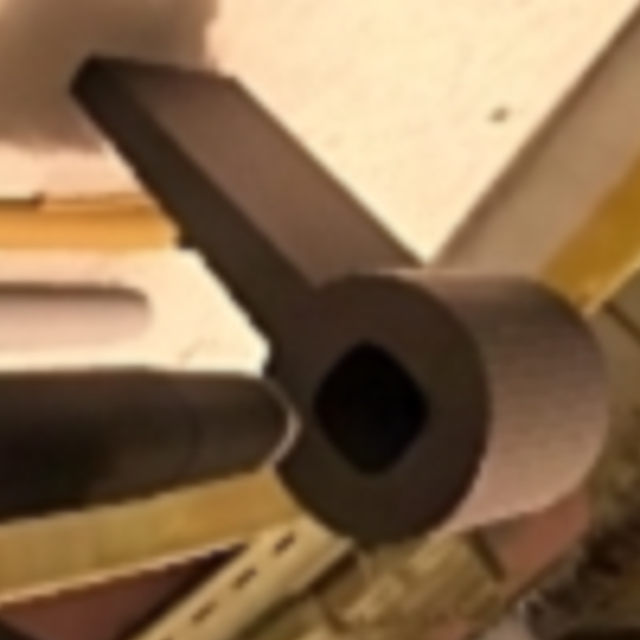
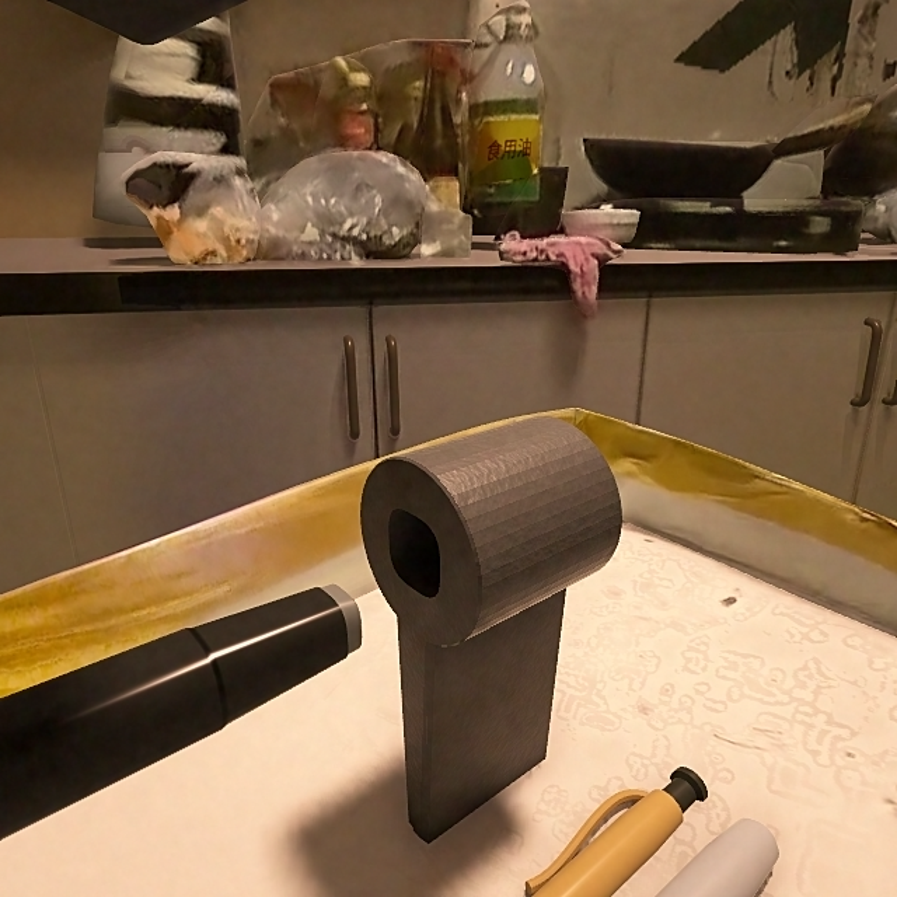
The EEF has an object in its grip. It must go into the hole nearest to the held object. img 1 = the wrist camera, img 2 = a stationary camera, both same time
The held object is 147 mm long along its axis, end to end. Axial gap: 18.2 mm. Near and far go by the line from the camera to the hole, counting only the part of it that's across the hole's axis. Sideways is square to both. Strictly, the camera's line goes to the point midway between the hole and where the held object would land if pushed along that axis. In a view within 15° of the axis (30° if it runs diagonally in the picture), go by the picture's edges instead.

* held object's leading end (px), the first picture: (262, 421)
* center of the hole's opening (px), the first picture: (369, 408)
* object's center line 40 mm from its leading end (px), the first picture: (67, 440)
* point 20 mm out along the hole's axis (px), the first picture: (292, 418)
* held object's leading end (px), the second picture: (347, 614)
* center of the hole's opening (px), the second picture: (413, 552)
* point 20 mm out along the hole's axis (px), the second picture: (323, 588)
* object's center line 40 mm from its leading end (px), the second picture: (104, 721)
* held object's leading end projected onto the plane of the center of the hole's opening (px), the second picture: (428, 579)
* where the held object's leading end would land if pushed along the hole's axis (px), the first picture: (333, 411)

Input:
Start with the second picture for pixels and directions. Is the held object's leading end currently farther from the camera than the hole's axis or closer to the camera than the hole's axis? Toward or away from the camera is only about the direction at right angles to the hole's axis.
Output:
closer

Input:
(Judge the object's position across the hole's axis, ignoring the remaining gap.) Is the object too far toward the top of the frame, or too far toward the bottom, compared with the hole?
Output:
Too far toward the bottom
